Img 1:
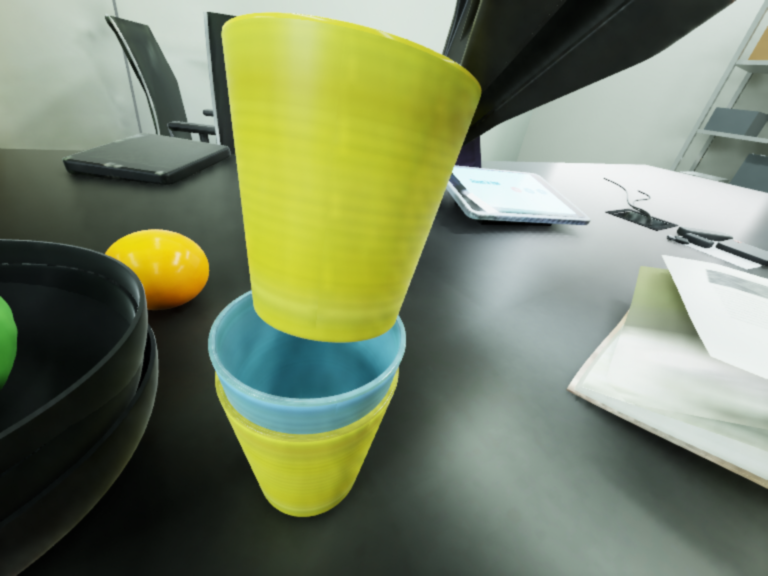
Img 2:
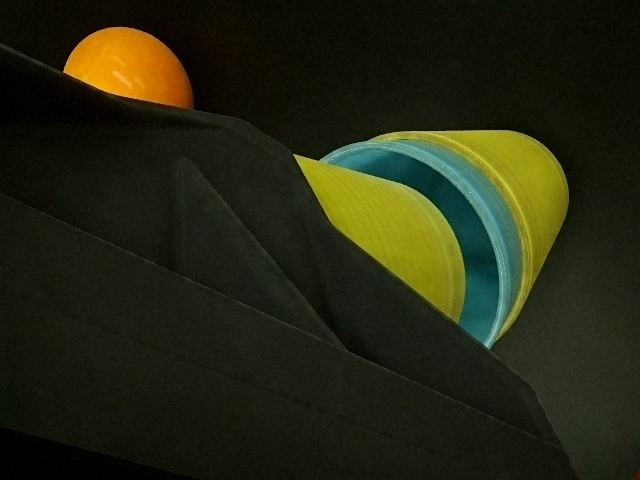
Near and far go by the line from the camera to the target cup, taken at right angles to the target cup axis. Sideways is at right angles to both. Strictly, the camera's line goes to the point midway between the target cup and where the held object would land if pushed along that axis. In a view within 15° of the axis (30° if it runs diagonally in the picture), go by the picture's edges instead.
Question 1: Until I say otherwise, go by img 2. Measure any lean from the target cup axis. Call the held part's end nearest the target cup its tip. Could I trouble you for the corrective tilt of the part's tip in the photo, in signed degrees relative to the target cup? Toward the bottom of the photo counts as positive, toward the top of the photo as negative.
-12°
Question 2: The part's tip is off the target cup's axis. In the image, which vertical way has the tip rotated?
Down
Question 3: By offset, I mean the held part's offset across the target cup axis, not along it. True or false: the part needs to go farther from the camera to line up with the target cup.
True
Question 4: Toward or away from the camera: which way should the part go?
Away from the camera
